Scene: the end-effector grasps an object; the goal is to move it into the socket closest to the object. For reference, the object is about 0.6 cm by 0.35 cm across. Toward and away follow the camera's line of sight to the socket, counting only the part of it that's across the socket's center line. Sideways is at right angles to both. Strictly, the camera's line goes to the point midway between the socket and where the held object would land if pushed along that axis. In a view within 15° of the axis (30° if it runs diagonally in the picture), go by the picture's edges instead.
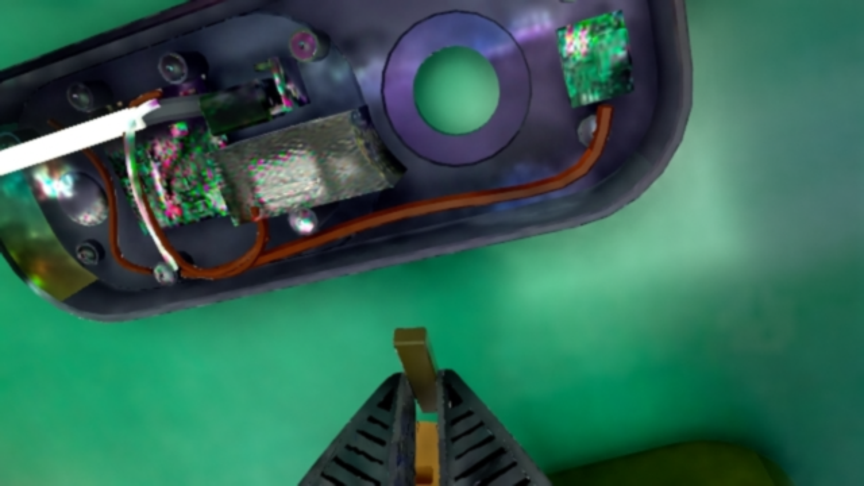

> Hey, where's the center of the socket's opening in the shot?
(419, 475)

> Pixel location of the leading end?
(434, 406)

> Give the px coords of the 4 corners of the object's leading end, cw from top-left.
(421, 398), (448, 398), (448, 413), (421, 413)

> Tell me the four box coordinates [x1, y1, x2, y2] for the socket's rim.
[405, 466, 433, 484]

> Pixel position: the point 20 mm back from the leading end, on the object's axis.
(419, 362)

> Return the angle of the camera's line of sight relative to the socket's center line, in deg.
19.8

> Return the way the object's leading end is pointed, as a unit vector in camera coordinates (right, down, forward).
[0.16, 0.65, 0.74]

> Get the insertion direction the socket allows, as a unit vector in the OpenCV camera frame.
[0.17, 0.64, 0.75]

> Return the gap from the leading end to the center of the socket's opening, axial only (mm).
23

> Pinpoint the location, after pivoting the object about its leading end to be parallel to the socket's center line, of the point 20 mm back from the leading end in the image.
(418, 363)

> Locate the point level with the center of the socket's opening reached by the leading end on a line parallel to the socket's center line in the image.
(449, 443)

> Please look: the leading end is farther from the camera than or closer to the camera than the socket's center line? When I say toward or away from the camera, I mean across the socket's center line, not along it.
farther

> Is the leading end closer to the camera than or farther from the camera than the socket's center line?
farther

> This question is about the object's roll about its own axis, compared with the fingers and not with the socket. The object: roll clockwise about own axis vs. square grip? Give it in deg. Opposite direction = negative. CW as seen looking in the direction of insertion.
3.0

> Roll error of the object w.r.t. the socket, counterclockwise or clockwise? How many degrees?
0.3° clockwise

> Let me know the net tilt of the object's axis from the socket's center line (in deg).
1.1
